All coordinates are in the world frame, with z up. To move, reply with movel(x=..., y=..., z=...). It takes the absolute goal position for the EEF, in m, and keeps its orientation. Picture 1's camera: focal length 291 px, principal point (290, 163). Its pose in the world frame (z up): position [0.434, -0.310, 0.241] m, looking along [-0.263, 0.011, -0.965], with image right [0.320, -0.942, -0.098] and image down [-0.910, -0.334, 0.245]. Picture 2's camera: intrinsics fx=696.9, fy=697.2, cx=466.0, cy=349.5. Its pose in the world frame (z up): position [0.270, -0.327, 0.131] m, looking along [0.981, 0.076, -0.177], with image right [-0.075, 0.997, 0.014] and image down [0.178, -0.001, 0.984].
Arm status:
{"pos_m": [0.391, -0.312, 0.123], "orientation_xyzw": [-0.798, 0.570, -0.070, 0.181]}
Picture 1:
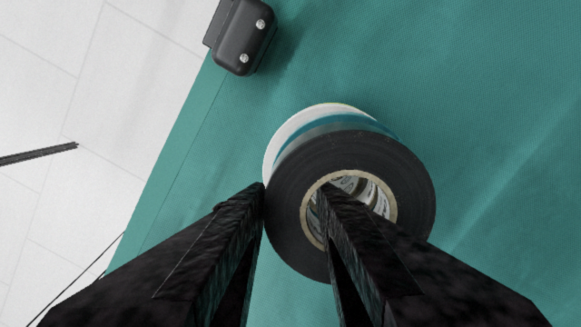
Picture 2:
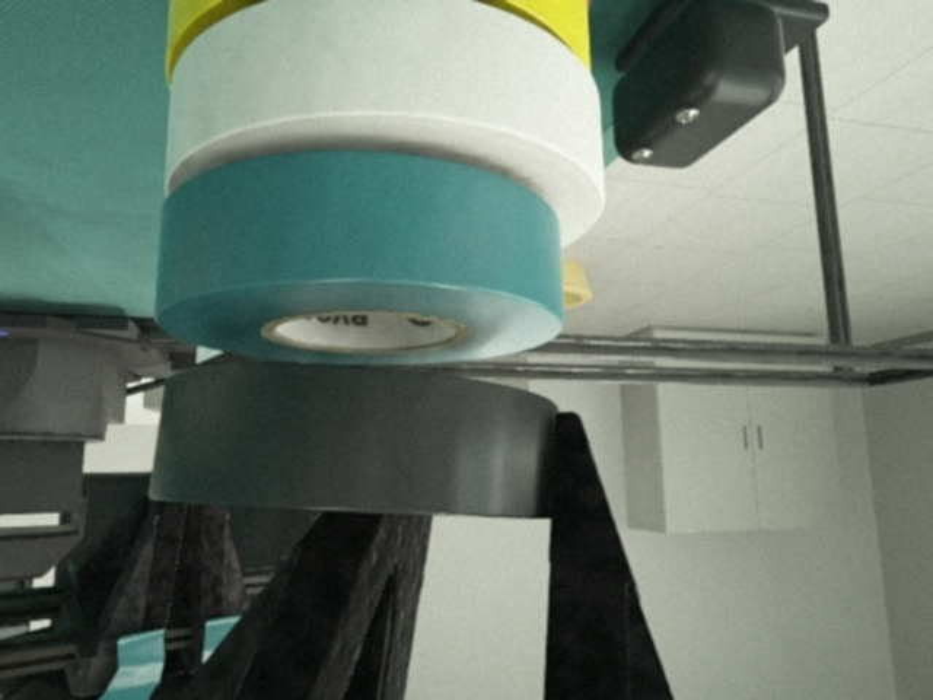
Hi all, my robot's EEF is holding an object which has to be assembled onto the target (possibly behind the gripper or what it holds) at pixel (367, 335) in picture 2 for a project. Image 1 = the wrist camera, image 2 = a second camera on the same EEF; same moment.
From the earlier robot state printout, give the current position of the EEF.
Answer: [0.391, -0.312, 0.123]
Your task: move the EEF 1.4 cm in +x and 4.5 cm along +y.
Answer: movel(x=0.405, y=-0.267, z=0.123)
